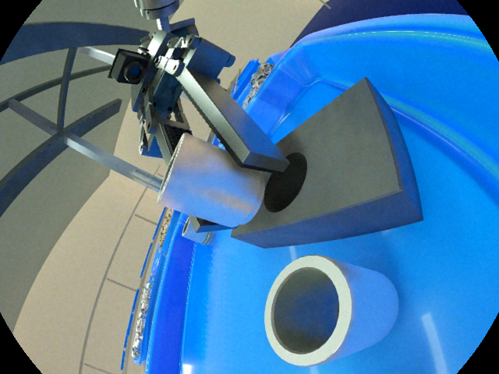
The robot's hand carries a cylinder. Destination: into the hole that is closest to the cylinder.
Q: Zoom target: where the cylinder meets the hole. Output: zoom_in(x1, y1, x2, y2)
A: zoom_in(140, 100, 390, 350)
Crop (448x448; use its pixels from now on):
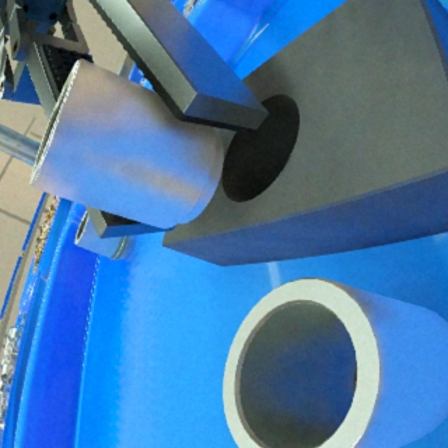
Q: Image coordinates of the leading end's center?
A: (193, 175)
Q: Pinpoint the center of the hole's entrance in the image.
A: (257, 146)
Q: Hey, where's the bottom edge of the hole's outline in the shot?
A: (229, 199)
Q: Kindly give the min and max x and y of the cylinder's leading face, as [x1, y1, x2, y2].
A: [168, 129, 224, 223]
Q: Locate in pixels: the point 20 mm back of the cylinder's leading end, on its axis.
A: (106, 142)
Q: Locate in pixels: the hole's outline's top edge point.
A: (282, 94)
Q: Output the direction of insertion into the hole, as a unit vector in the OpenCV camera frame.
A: [0.84, 0.41, 0.36]
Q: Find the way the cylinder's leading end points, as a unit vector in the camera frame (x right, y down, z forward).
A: [0.82, 0.34, 0.46]
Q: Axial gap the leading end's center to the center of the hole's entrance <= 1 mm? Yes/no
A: no
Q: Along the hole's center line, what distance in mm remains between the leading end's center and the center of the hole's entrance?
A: 11.7 mm
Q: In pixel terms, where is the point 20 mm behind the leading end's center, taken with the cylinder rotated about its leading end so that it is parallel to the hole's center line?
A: (107, 134)
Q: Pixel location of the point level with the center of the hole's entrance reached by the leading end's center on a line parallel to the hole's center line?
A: (237, 195)
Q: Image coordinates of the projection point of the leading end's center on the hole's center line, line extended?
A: (215, 123)
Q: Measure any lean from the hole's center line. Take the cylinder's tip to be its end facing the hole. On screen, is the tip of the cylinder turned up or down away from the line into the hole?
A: up
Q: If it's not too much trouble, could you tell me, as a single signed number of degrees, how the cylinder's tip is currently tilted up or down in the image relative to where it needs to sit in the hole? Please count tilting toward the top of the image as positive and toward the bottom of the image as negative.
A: +3°
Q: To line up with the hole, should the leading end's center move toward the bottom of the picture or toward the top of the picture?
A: up
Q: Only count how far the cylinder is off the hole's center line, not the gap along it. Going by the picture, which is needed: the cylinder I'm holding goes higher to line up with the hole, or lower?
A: higher
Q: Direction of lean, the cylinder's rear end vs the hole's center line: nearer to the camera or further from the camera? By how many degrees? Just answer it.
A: 6° nearer
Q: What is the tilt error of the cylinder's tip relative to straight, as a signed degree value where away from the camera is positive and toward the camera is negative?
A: +6°
